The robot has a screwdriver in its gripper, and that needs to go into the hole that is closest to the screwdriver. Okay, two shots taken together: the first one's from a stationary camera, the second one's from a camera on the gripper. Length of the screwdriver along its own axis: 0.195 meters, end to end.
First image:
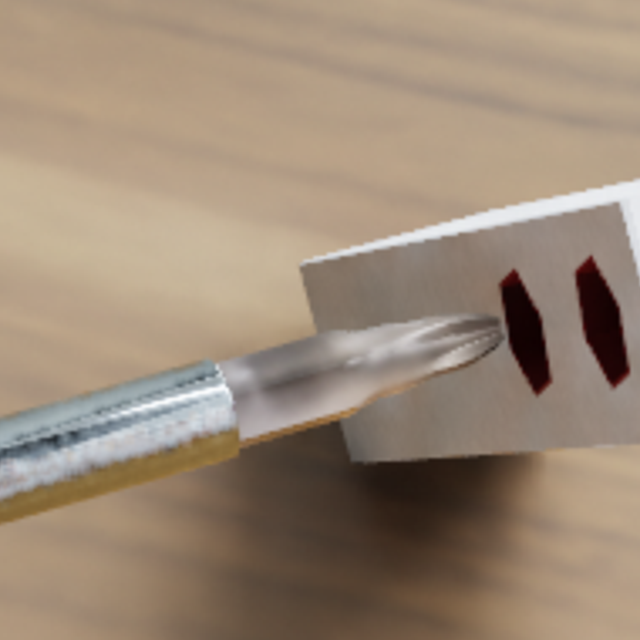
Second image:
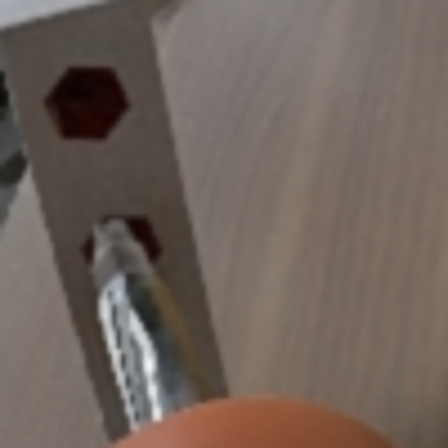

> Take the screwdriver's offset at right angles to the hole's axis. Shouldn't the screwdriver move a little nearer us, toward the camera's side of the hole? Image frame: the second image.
No
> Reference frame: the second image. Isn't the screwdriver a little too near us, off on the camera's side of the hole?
Yes
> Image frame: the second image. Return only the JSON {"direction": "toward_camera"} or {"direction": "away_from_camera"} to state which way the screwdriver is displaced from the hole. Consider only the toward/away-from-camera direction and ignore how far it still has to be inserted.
{"direction": "toward_camera"}
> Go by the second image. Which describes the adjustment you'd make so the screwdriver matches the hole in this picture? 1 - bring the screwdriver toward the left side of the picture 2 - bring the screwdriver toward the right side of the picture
2
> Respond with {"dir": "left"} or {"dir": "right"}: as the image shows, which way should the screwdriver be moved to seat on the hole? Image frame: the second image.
{"dir": "right"}
